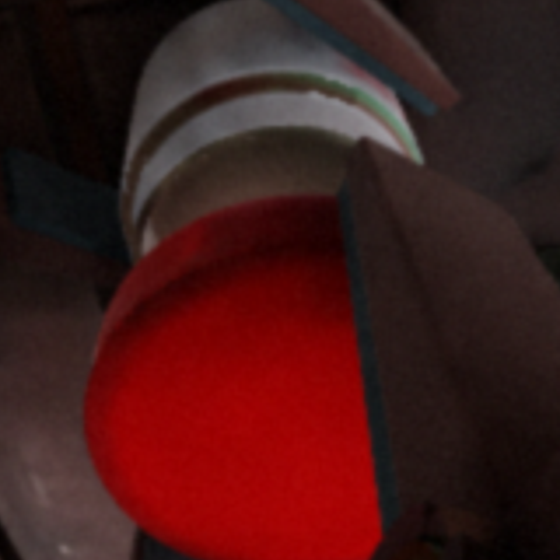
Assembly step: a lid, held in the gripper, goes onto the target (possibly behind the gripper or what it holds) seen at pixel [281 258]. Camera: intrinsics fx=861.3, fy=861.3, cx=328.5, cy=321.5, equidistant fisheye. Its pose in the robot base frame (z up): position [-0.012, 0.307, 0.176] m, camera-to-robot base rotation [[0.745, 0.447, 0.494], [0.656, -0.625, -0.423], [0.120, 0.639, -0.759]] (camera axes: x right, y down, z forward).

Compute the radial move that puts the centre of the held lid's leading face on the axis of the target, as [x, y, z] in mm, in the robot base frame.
[2.6, -3.5, 0.0]

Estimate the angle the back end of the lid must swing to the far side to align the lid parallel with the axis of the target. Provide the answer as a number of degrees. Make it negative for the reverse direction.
6

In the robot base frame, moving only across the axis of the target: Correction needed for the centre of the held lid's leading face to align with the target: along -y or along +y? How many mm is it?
-y, 4 mm

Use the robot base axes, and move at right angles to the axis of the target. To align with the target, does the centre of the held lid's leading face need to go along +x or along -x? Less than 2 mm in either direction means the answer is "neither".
+x

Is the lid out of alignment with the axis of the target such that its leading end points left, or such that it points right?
Right

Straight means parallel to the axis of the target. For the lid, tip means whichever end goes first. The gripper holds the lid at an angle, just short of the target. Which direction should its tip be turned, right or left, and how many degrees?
Left, 3 degrees

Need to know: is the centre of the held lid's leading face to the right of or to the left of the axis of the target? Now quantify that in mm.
Right, 1 mm

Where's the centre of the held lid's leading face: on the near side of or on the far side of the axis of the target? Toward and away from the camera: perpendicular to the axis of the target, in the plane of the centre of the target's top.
Near side

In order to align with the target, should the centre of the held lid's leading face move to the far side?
Yes
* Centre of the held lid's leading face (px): (302, 378)
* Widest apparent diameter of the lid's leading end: 407 px
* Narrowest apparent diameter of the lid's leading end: 325 px
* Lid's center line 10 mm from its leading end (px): (305, 427)
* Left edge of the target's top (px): (133, 279)
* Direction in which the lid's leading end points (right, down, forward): [-0.07, -0.56, 0.83]
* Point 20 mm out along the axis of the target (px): (291, 335)
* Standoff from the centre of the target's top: 34 mm
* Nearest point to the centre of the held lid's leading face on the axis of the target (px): (300, 401)
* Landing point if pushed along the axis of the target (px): (282, 237)
